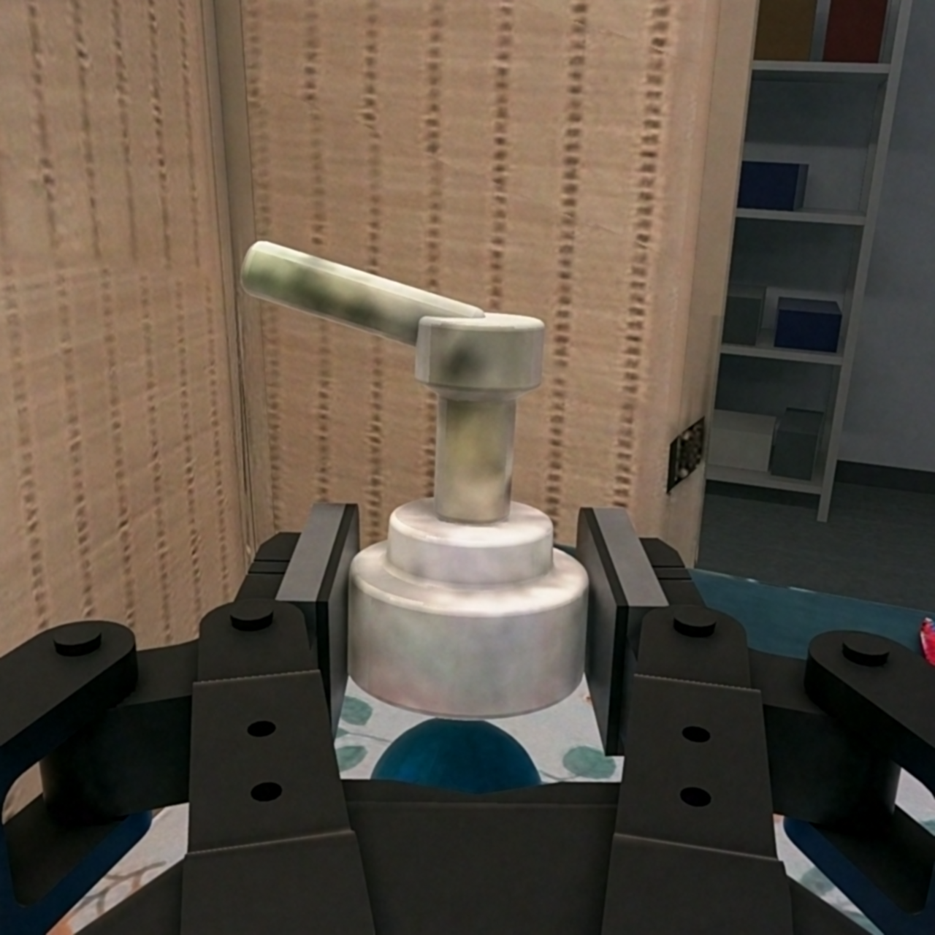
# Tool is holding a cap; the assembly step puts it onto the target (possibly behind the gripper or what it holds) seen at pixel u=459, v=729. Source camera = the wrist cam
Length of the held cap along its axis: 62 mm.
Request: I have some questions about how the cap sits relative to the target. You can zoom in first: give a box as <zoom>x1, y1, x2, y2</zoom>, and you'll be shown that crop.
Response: <zoom>150, 365, 720, 935</zoom>
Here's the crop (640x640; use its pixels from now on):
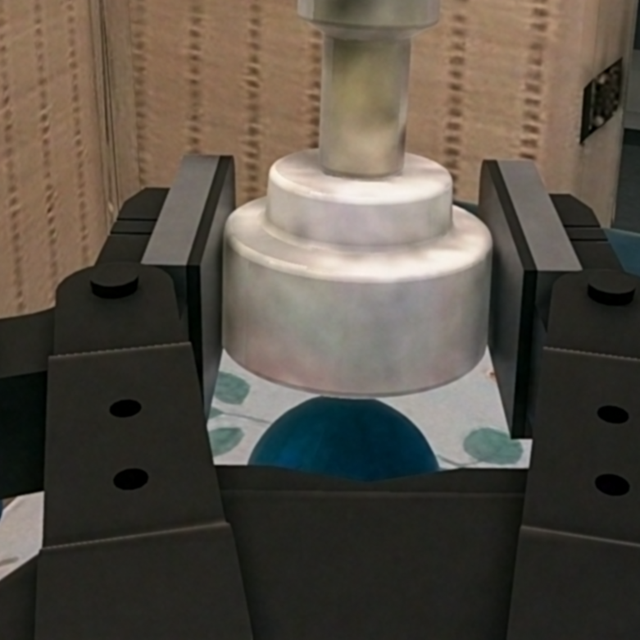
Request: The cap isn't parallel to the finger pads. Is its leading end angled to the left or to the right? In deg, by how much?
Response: 2° left
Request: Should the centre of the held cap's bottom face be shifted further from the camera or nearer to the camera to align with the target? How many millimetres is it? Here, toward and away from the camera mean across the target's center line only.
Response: 4 mm further
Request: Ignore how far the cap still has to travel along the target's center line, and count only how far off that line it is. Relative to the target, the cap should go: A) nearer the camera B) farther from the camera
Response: B
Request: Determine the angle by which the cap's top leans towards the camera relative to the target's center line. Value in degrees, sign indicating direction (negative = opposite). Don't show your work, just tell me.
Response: -4
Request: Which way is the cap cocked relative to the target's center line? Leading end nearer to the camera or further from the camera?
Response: nearer
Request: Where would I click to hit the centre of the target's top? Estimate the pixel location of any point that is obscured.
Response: (348, 409)
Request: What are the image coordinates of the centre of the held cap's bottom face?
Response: (353, 339)
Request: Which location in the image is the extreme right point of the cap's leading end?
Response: (485, 346)
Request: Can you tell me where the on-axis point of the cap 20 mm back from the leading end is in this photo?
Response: (360, 198)
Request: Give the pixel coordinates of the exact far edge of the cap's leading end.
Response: (355, 289)
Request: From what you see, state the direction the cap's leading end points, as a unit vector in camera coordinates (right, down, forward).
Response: [-0.05, 0.97, 0.23]
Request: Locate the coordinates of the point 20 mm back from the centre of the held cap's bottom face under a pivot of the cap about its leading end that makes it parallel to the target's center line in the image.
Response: (360, 202)
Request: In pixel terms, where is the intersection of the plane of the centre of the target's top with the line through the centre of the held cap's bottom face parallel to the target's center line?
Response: (348, 426)
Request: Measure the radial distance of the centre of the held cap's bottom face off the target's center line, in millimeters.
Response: 4
